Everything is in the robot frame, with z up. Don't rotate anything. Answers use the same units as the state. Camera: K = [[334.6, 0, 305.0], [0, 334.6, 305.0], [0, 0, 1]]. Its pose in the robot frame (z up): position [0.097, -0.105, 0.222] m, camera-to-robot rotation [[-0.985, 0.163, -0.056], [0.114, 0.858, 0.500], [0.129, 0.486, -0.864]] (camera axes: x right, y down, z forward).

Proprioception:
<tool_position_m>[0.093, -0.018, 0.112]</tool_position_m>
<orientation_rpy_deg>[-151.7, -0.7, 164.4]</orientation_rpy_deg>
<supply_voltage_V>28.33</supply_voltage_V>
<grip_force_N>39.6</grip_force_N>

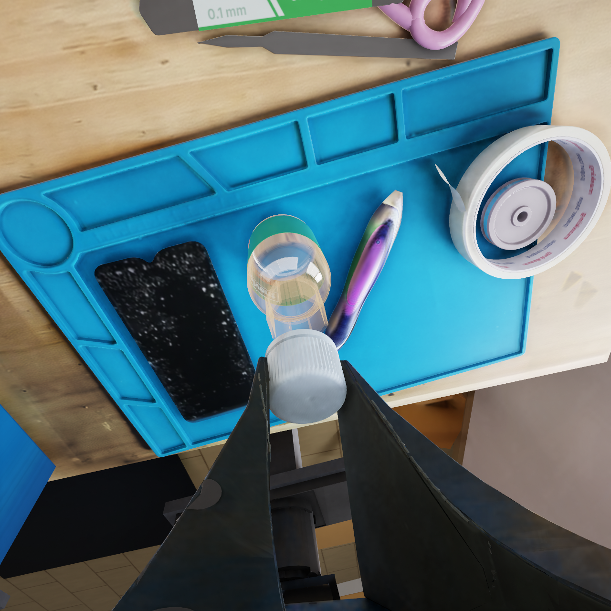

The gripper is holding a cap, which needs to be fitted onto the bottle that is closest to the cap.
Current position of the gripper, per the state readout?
[0.093, -0.018, 0.112]

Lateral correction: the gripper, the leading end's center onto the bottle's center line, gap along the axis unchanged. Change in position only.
[-0.001, -0.016, 0.000]

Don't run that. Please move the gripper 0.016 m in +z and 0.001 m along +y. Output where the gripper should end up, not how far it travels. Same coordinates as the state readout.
[0.093, -0.017, 0.128]
